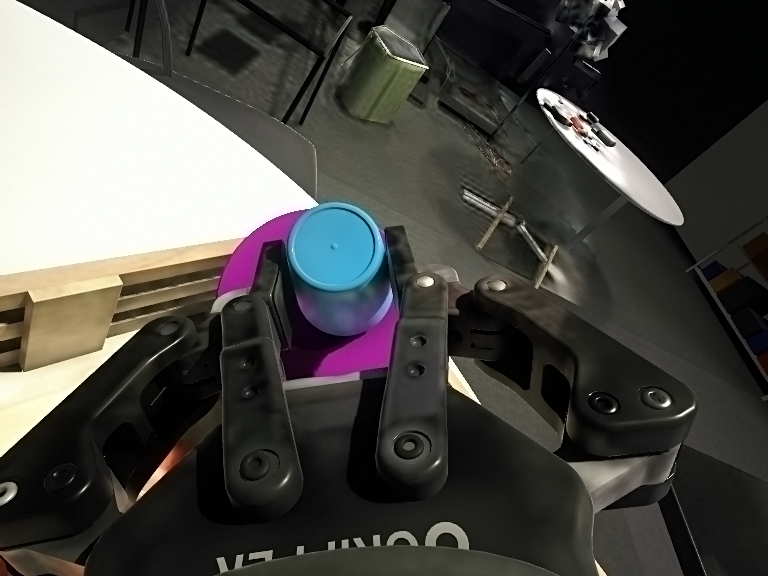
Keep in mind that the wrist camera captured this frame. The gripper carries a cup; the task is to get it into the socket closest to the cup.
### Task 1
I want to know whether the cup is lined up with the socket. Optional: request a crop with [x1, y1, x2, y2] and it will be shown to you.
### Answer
[160, 160, 440, 440]
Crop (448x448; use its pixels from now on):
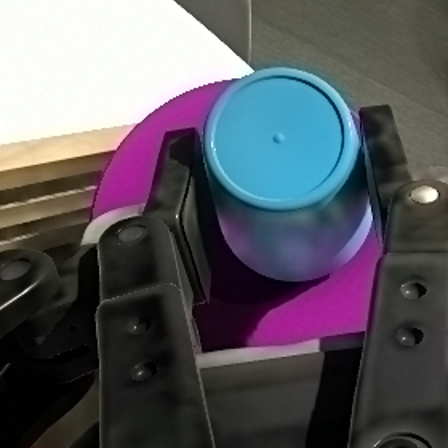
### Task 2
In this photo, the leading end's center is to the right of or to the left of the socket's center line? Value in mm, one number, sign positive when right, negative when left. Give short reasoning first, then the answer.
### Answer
Leading end at [296, 204], socket at [249, 222]
Gap along the axis ≈ 3.3 mm
Pushed straight in, it lands at [296, 208]
Its miss has a component of 49.6 px right
Scale that way ≈ 3.77 px/mm
Offset = 49.6 / 3.77 = 13.2 mm
=> 13.2
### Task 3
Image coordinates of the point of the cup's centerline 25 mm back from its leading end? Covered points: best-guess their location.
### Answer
[288, 178]
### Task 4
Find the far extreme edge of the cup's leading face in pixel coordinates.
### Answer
[271, 135]
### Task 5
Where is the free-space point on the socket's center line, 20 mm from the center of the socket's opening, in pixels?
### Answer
[239, 202]
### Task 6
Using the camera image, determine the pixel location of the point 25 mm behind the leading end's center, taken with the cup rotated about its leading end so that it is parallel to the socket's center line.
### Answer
[289, 175]
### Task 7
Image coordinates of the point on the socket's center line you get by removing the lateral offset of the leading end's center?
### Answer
[247, 219]
